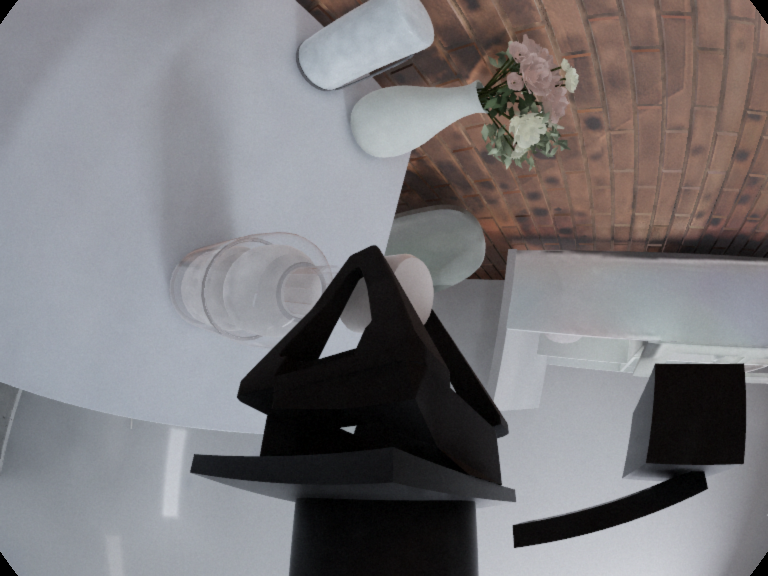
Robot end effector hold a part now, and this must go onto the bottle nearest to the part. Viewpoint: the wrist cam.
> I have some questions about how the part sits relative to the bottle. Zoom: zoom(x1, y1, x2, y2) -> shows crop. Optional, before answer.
zoom(270, 170, 470, 370)
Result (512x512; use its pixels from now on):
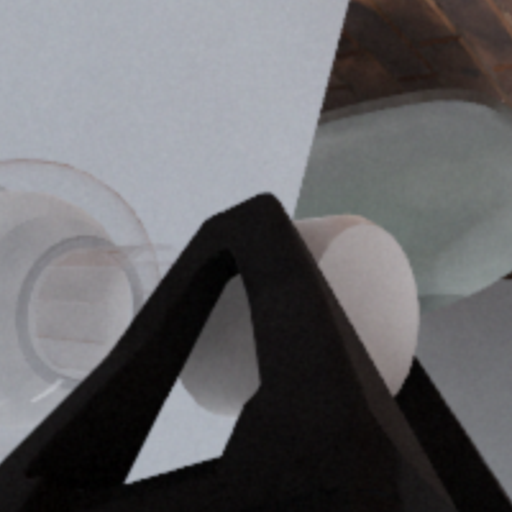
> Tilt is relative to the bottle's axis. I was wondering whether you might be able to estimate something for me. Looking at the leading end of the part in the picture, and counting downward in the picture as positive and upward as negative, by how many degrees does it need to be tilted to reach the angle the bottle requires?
-3.5°
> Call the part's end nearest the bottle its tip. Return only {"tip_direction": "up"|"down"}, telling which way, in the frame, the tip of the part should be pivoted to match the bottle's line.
{"tip_direction": "up"}
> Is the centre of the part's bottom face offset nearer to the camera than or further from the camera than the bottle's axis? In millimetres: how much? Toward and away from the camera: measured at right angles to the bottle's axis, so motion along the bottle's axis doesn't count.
Nearer, 4 mm
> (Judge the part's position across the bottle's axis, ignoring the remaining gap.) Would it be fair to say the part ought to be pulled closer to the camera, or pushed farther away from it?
pushed
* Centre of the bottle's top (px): (159, 317)
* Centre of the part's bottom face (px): (241, 322)
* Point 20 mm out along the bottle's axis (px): (226, 322)
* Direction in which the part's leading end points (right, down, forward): [-0.77, 0.03, 0.64]
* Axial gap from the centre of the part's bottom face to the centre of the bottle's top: 27 mm
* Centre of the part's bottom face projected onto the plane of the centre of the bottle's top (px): (146, 316)
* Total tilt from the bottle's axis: 3.8 deg
